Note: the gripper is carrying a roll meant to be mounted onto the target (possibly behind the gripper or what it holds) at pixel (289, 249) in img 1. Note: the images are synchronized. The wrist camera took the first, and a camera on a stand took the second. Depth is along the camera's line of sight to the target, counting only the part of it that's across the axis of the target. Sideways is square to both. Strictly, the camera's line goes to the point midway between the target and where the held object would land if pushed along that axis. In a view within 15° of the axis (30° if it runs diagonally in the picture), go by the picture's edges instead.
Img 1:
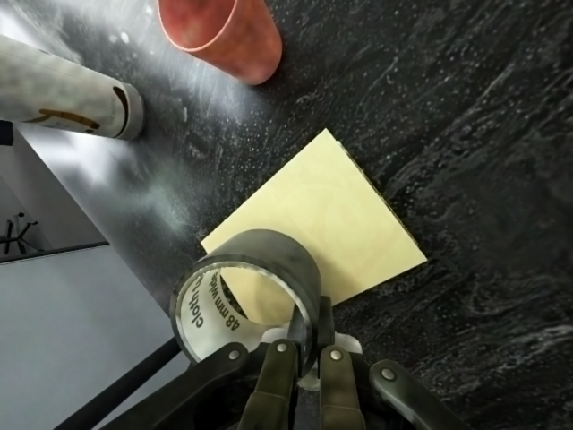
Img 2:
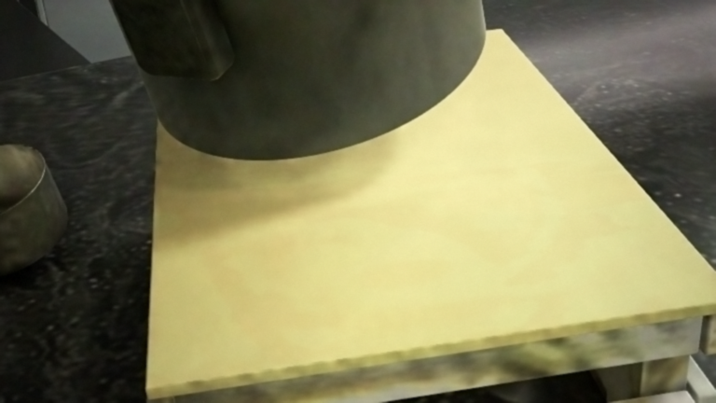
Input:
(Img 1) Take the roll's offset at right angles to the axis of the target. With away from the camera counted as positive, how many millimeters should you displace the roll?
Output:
-26.3 mm

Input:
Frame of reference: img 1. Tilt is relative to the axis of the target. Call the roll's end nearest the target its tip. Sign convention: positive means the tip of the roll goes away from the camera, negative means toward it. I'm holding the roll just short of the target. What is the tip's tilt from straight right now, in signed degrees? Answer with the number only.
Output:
7

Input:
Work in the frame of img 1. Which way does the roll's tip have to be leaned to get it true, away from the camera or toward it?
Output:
Toward

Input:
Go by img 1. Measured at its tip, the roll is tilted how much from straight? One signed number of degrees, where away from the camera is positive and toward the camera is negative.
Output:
+7°

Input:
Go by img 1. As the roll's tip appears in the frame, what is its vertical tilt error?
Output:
Tip tilted up

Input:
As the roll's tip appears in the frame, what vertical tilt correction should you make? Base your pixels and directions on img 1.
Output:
Tip tilted down

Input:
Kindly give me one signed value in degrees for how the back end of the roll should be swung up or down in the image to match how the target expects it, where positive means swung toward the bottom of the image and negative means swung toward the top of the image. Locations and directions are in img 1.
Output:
-11°

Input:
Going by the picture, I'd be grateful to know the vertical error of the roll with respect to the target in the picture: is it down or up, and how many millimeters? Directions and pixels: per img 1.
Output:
Down, 7.5 mm
